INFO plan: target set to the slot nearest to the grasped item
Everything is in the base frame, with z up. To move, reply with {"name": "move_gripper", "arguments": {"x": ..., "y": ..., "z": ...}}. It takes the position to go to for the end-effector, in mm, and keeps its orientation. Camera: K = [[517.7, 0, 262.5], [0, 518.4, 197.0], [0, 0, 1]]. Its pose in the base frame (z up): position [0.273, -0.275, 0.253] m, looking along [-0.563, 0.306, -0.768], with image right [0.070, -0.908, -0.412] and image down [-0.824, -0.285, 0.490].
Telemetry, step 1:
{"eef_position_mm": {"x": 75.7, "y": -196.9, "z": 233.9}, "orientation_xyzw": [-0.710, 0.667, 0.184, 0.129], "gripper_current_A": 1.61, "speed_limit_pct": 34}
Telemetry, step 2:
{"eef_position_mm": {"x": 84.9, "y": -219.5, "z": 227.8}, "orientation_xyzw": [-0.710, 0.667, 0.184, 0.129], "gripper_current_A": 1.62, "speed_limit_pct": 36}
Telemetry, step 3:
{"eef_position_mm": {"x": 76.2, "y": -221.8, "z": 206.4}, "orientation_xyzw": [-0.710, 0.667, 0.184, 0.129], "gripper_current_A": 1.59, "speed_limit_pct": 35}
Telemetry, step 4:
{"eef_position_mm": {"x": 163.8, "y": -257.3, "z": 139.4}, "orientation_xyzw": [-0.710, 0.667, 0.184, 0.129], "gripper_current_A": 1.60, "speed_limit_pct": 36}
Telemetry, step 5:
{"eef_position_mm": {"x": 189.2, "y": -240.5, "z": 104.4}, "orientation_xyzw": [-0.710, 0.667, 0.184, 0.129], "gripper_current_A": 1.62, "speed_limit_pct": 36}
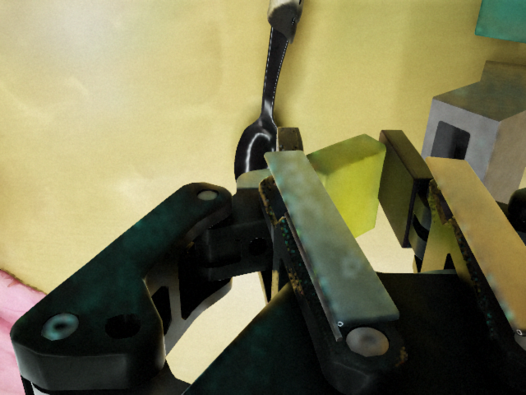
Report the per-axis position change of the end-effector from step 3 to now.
{"x": 113.0, "y": -18.7, "z": -102.0}
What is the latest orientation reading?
[-0.710, 0.667, 0.184, 0.129]
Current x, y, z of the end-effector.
{"x": 189.2, "y": -240.5, "z": 104.4}
